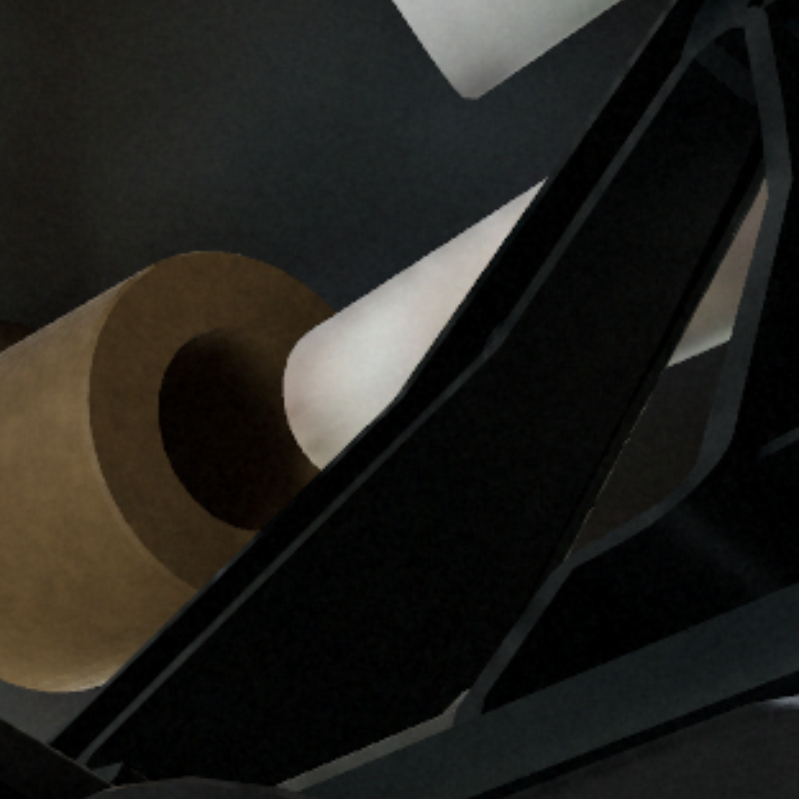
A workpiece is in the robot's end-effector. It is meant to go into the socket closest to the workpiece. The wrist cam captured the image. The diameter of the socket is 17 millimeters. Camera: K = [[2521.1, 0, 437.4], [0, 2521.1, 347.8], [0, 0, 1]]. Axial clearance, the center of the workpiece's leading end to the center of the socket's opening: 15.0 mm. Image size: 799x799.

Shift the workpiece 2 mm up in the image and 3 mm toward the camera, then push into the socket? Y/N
No. That move goes the wrong way. Swing the workpiece's tail end 2.5 degrees down in the image and 2.9 degrees toward the camera, pivoting on its leading end. Move the workpiece 2 mm up in the image and 3 mm away from the camera. Then guide it straight in.
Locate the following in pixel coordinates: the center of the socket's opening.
(248, 428)
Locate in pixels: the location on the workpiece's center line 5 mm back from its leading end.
(389, 388)
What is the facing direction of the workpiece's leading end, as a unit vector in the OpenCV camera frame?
[-0.64, 0.35, 0.69]
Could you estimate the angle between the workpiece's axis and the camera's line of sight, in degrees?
44.0
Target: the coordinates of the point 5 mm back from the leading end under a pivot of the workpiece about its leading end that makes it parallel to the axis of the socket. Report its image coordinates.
(388, 392)
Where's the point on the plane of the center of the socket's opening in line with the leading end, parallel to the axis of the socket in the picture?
(234, 463)
